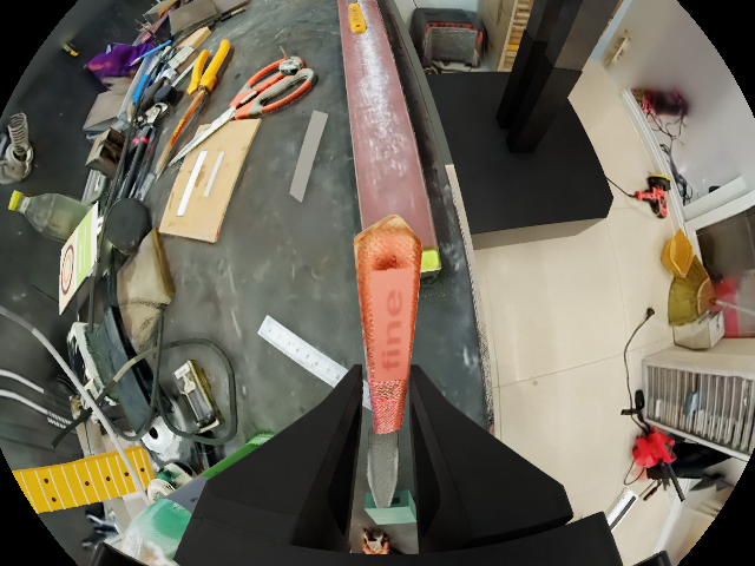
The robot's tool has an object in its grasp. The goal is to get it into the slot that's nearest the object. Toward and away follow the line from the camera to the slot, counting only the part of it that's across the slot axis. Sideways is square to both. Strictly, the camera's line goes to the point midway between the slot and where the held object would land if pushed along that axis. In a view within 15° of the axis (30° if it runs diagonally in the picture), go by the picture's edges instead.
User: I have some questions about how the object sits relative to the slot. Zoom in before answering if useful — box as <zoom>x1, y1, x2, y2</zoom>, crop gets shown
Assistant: <zoom>310, 440, 430, 560</zoom>
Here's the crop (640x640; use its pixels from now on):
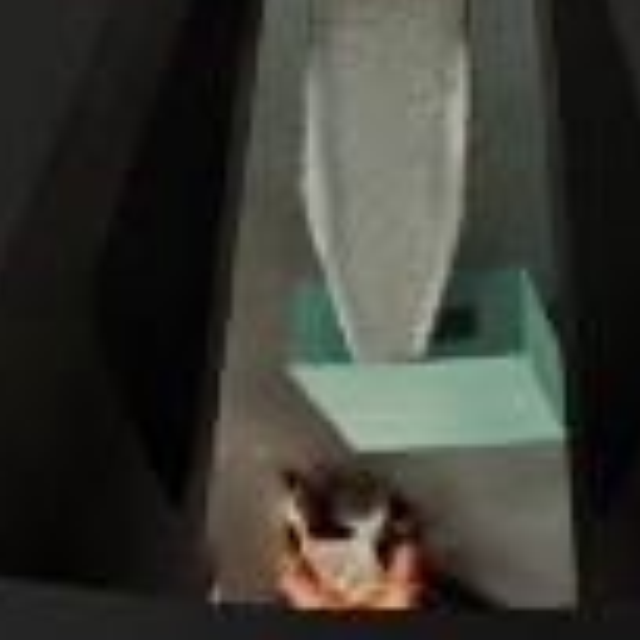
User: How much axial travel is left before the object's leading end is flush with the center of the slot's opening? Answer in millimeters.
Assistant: 4 mm
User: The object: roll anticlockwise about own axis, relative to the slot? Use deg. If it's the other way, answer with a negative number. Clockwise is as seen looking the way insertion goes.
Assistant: 11.8
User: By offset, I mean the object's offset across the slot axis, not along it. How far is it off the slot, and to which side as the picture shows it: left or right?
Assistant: 5 mm to the left
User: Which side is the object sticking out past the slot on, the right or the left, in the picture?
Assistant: left
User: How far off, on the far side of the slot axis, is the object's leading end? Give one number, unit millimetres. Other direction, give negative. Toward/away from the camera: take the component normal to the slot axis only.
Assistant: -5
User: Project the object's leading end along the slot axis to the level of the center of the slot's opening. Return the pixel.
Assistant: (395, 368)
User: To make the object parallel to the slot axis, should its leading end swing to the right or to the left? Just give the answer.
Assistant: right
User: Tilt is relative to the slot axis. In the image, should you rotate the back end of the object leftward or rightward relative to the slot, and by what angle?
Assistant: Leftward, 12.0°
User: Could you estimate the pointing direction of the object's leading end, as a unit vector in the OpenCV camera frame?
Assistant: [0.01, 0.93, 0.38]
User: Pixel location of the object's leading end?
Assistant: (388, 357)
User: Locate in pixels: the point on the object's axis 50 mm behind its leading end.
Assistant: (392, 187)
